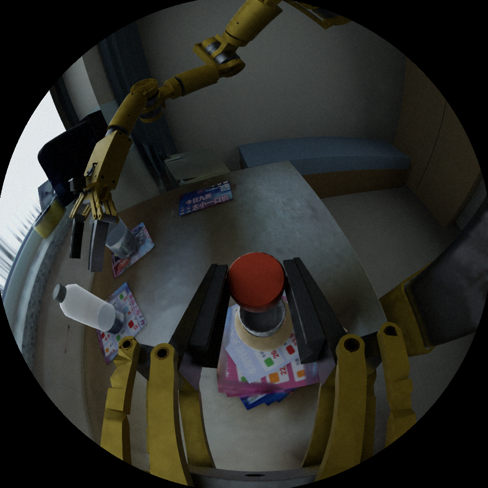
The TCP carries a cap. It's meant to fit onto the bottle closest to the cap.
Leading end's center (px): [257, 286]
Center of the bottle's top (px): [262, 310]
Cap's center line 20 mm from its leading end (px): [255, 277]
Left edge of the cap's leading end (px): [231, 291]
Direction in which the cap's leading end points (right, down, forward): [0.13, 0.52, 0.84]
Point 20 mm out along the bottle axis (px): [260, 303]
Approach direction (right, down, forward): [0.14, 0.59, 0.80]
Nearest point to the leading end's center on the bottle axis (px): [261, 309]
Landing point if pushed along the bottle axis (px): [258, 289]
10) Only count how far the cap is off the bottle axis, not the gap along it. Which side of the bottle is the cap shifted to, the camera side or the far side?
The far side, 18.0 mm.
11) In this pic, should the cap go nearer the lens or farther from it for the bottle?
Nearer
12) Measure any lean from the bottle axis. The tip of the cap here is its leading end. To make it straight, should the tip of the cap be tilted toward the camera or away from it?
The tip should be tilted 4° toward the camera.
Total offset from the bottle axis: 18.0 mm
